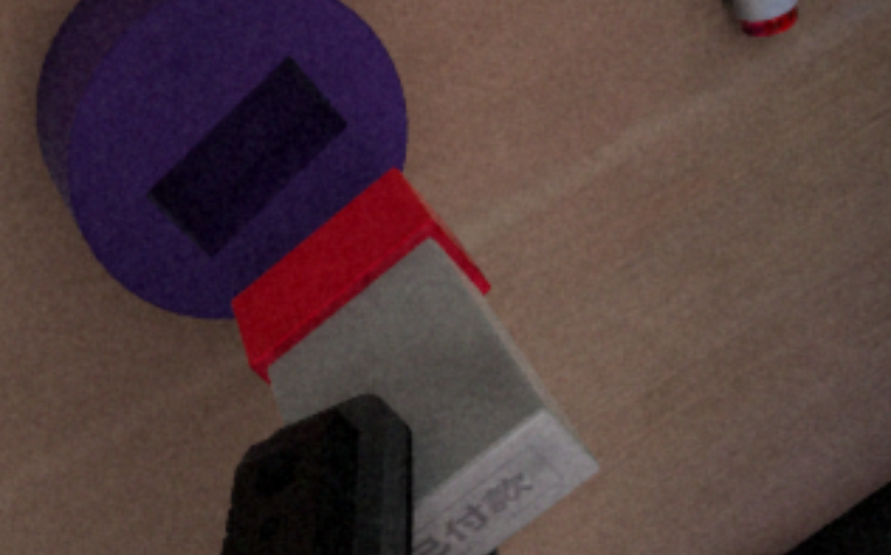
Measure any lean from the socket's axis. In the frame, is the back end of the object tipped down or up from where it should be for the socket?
down
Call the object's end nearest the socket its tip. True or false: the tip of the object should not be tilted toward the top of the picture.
True
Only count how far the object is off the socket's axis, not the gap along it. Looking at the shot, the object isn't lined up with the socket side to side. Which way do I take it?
Left
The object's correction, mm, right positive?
-3.1 mm
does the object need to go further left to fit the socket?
yes
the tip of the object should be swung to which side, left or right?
left
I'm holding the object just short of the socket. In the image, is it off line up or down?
down
